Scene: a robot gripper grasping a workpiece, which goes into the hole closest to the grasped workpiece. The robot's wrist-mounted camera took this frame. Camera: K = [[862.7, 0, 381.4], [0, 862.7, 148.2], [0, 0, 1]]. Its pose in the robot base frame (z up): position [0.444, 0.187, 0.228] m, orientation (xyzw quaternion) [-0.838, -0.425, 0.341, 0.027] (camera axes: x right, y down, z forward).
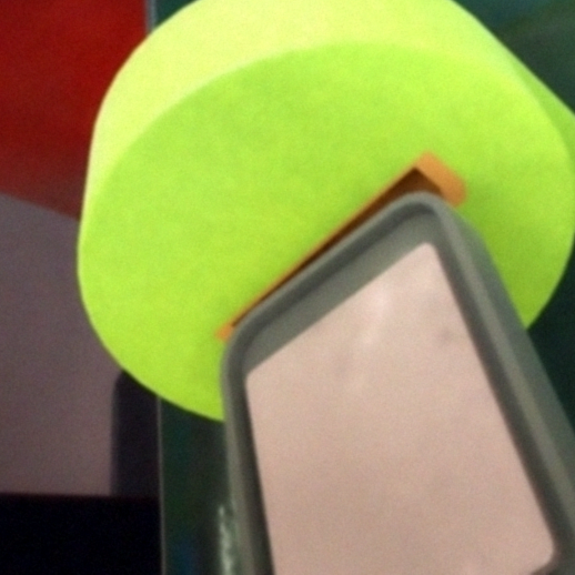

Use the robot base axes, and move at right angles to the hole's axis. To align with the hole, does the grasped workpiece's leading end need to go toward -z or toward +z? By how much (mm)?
-z, 12.5 mm
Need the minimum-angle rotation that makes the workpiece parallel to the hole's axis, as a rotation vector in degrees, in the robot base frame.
[-1, -7, 2]
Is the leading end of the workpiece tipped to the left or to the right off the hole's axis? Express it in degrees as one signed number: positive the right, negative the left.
-2
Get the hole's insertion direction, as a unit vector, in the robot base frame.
[-0.94, 0.00, -0.33]
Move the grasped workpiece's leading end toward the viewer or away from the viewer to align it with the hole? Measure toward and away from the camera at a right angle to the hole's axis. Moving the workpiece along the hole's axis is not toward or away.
Away
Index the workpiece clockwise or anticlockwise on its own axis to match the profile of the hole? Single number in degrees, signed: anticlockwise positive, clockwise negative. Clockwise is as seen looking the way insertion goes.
+2
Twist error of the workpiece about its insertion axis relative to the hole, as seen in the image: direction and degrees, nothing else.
clockwise 2°
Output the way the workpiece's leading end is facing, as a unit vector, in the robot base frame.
[-0.97, 0.04, -0.22]
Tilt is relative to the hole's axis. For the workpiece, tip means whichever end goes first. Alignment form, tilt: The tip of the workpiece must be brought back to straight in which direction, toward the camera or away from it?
The tip must be brought back 7° away from the camera.
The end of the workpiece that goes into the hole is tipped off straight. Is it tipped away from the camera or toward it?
toward
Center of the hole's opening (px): (341, 264)
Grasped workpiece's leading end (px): (339, 272)
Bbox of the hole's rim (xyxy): [230, 169, 448, 345]
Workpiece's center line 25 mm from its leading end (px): (374, 393)
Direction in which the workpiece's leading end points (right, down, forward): [-0.24, -0.63, 0.74]
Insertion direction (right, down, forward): [-0.20, -0.55, 0.81]
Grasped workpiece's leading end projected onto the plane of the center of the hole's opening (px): (323, 207)
